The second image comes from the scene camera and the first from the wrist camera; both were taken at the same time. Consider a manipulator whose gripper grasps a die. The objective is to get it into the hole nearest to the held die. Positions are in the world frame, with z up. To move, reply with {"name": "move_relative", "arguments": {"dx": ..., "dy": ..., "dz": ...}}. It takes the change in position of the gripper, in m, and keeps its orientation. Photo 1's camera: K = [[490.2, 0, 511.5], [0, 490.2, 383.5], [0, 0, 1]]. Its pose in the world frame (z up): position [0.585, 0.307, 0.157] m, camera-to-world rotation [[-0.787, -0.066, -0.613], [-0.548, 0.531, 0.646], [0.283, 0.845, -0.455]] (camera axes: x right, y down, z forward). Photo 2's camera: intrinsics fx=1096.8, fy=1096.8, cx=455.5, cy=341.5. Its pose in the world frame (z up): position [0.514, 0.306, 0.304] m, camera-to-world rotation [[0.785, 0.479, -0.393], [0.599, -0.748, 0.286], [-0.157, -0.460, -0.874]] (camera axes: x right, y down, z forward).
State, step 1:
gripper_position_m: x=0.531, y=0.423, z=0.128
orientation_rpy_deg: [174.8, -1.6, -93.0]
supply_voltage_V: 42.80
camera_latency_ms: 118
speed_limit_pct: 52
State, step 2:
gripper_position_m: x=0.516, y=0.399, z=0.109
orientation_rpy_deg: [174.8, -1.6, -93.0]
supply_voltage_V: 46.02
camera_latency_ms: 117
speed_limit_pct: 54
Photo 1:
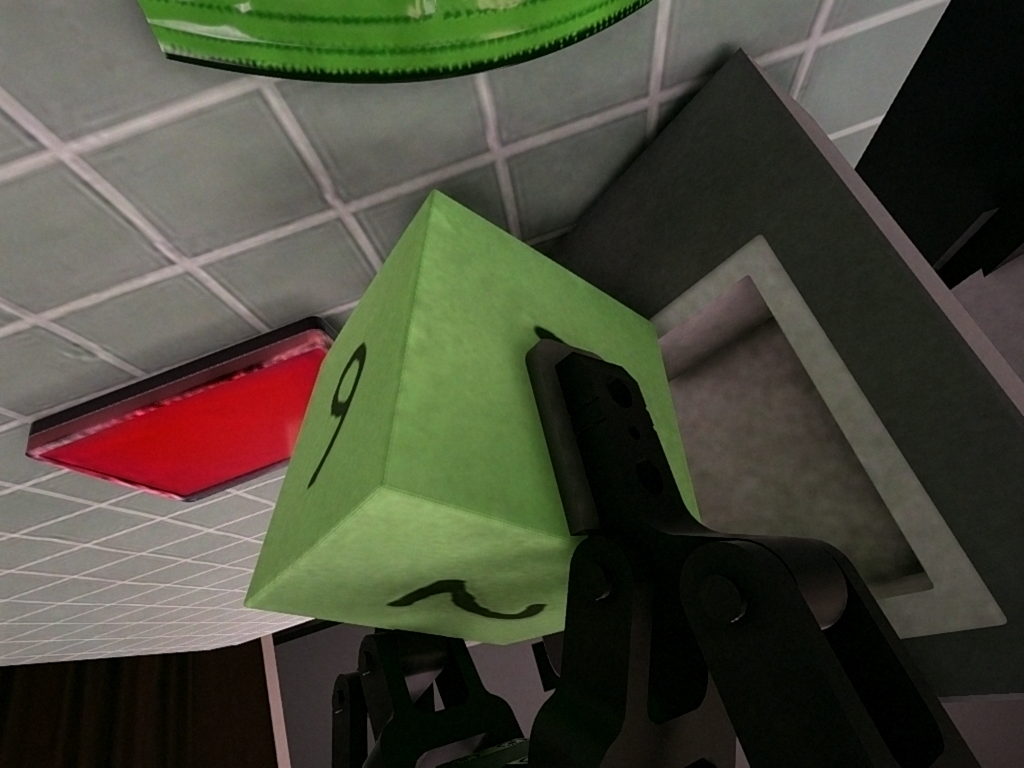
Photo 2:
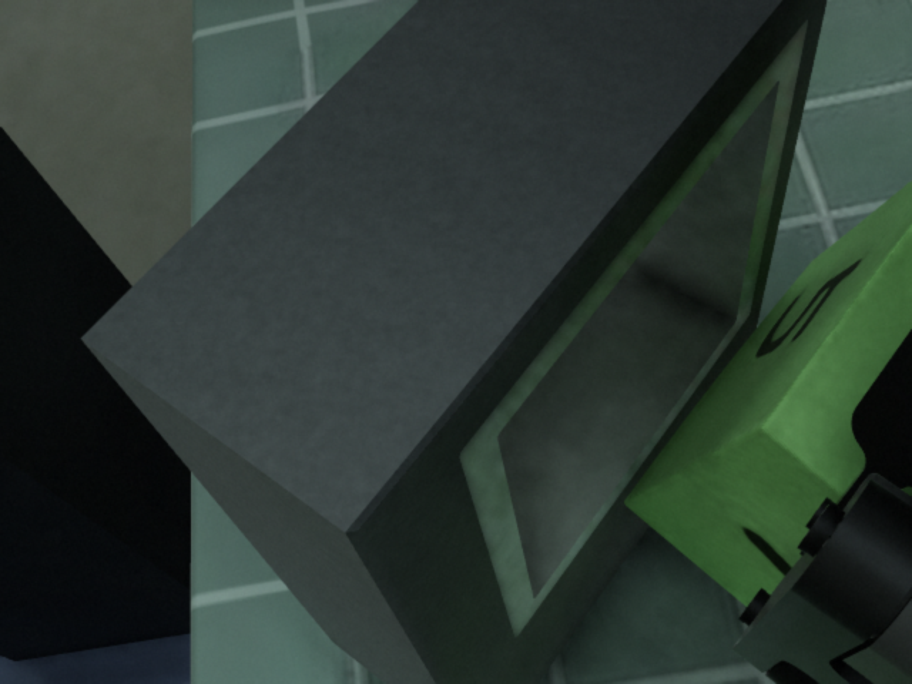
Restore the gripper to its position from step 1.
{"name": "move_relative", "arguments": {"dx": 0.015, "dy": 0.024, "dz": 0.019}}
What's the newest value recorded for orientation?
[174.8, -1.6, -93.0]
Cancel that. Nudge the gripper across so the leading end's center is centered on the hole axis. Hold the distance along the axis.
{"name": "move_relative", "arguments": {"dx": 0.000, "dy": -0.024, "dz": 0.007}}
